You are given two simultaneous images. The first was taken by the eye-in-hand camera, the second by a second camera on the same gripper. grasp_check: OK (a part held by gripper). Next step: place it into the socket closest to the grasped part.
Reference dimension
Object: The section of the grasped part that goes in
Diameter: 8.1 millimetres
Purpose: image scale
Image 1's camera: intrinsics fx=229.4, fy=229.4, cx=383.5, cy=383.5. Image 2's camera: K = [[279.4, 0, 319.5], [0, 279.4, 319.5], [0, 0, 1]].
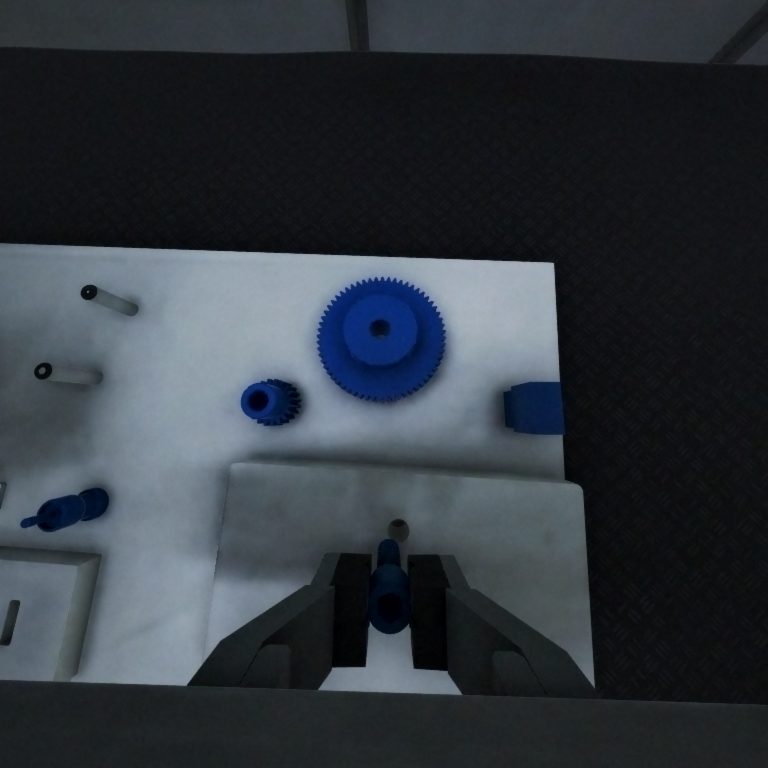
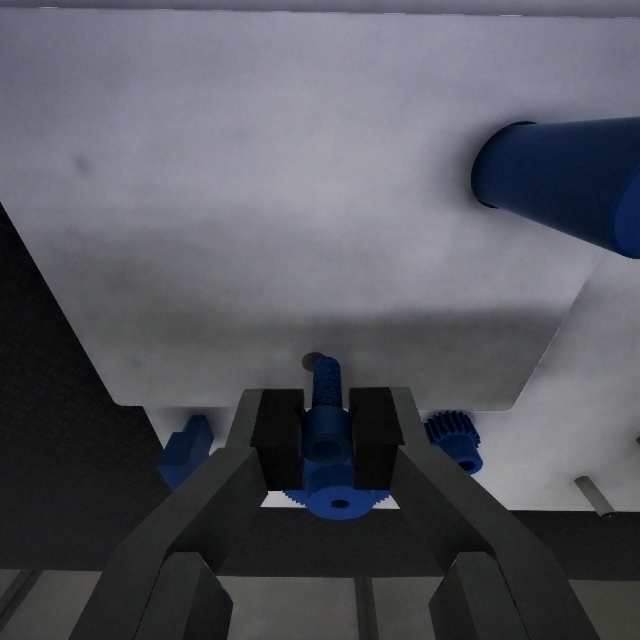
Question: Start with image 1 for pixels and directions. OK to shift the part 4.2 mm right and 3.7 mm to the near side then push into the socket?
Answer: Yes. It's already straight, so go ahead.
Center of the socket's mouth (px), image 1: (398, 530)
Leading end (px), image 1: (388, 549)
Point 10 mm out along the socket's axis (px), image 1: (399, 544)
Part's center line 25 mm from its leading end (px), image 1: (389, 600)
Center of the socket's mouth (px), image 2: (314, 362)
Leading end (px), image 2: (327, 366)
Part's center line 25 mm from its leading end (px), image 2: (327, 439)
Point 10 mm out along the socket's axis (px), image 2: (314, 384)
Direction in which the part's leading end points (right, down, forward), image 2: [0.02, -0.55, 0.83]
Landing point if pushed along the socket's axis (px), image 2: (326, 353)
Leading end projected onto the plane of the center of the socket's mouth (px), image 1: (388, 540)
